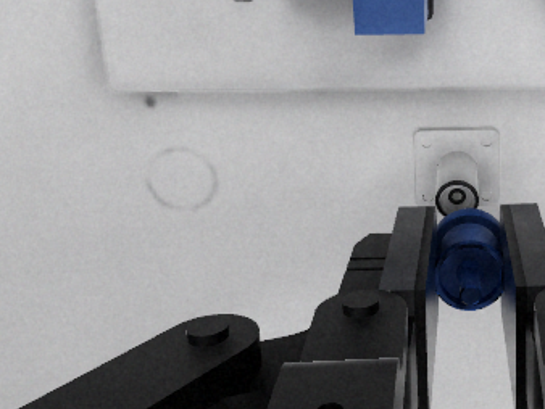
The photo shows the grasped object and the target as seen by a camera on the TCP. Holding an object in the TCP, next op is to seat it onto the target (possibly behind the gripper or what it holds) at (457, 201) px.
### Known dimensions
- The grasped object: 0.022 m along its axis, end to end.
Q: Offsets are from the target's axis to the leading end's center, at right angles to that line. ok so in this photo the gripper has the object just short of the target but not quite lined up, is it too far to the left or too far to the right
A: too far to the right
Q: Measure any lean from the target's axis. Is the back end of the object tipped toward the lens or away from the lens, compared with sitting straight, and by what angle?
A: Toward the lens, 5°
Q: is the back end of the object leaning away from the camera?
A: no
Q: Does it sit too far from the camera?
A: Yes.
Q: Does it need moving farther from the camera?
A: No.
